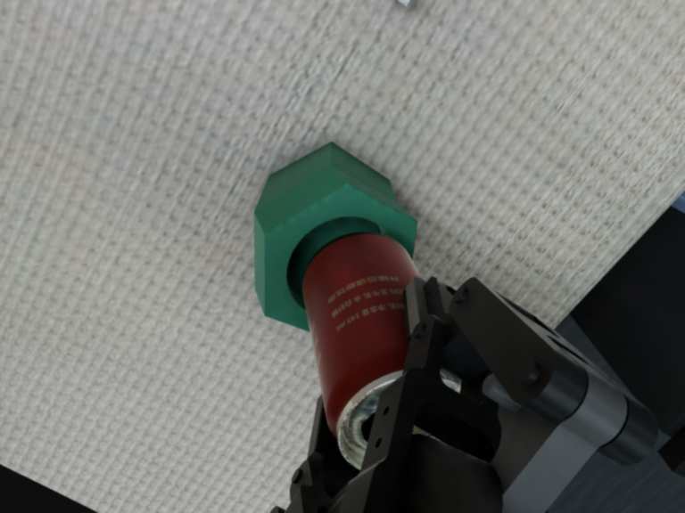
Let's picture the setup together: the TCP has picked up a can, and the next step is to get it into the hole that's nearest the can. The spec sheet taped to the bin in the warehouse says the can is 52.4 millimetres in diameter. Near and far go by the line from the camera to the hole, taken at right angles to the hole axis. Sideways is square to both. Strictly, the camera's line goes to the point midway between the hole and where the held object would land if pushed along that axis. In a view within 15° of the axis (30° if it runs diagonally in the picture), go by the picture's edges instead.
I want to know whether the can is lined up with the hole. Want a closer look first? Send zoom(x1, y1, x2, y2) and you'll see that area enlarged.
zoom(200, 130, 490, 420)
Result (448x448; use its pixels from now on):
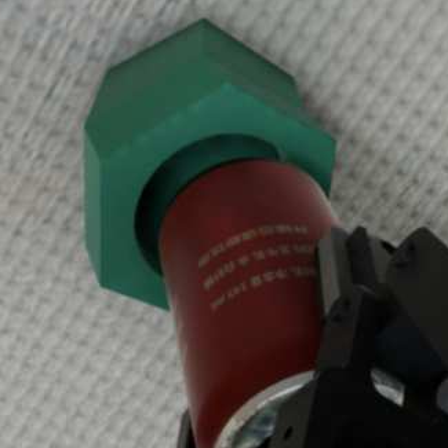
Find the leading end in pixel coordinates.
x=244, y=232
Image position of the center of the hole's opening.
x=220, y=214
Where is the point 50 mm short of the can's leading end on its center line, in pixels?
x=284, y=343
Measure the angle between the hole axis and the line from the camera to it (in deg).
35 degrees
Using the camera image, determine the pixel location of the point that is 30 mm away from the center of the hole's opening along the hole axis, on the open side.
x=254, y=264
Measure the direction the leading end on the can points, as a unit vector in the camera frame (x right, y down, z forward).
[-0.17, -0.52, 0.84]
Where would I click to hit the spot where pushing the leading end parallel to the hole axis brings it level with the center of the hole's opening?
x=231, y=213
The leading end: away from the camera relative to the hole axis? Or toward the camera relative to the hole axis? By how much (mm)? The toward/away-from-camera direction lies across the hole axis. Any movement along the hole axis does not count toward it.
away, 2.1 mm
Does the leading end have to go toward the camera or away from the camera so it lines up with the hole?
toward
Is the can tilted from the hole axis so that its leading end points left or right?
right
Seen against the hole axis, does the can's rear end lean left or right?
left
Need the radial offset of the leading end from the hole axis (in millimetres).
3.7 mm
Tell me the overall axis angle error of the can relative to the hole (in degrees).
9 degrees
